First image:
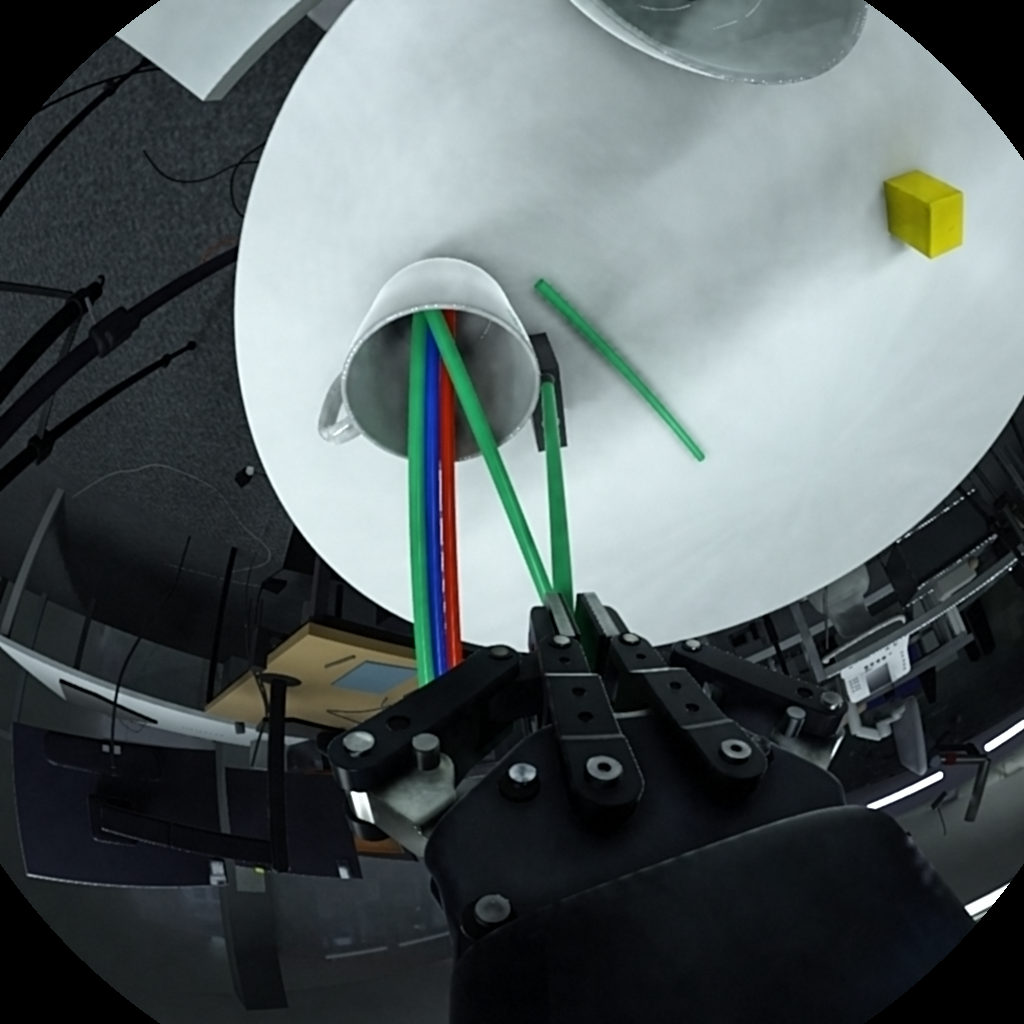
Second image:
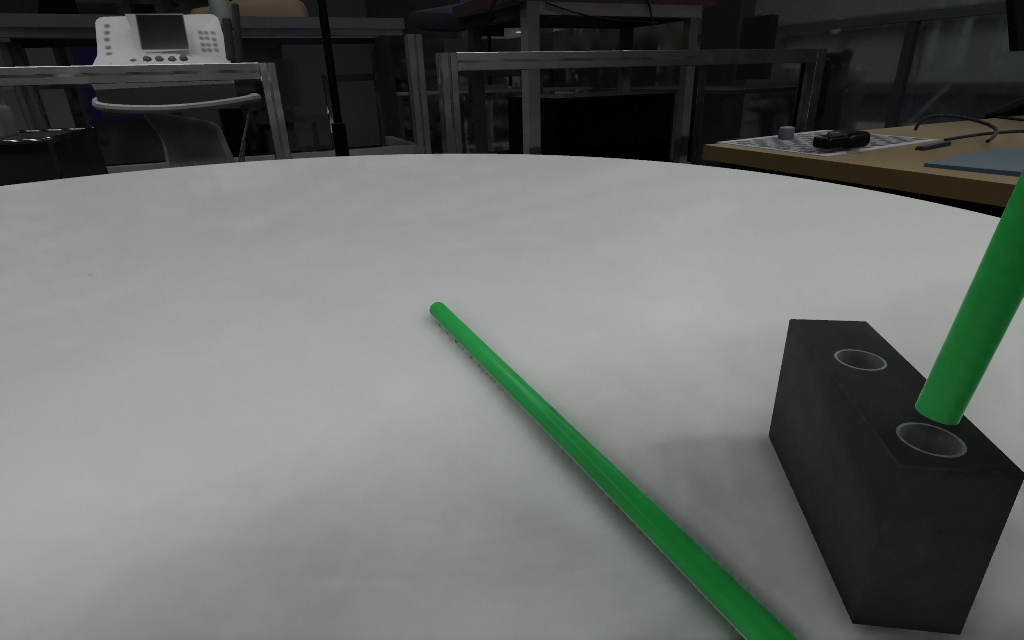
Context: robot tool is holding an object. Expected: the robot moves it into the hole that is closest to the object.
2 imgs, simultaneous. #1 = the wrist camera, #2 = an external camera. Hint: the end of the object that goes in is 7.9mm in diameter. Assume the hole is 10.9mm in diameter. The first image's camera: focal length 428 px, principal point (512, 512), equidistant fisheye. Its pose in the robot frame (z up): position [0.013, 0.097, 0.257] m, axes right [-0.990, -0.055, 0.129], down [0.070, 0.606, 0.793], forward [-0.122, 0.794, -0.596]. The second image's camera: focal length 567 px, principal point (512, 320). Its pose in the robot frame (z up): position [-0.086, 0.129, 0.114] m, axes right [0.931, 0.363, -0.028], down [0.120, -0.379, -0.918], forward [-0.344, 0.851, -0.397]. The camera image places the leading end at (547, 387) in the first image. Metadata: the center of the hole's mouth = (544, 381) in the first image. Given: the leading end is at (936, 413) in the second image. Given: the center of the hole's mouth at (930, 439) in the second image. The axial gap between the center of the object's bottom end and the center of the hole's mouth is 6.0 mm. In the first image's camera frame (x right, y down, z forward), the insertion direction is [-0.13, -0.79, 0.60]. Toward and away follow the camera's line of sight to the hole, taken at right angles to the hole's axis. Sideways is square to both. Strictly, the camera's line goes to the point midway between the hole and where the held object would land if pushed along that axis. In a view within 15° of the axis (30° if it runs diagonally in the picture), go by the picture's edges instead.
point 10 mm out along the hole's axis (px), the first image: (548, 391)
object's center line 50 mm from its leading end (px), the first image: (552, 445)
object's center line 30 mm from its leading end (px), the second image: (1005, 273)
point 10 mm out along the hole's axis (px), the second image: (944, 396)
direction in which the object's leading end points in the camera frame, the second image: [-0.11, 0.91, 0.41]
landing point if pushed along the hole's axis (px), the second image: (928, 438)
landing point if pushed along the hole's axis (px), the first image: (545, 381)
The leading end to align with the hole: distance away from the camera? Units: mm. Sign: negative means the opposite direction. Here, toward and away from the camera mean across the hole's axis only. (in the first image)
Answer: -0.1
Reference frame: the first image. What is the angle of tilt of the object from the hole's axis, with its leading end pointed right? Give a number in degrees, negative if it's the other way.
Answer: 8
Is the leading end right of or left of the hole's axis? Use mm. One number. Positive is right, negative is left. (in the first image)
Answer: 0.3
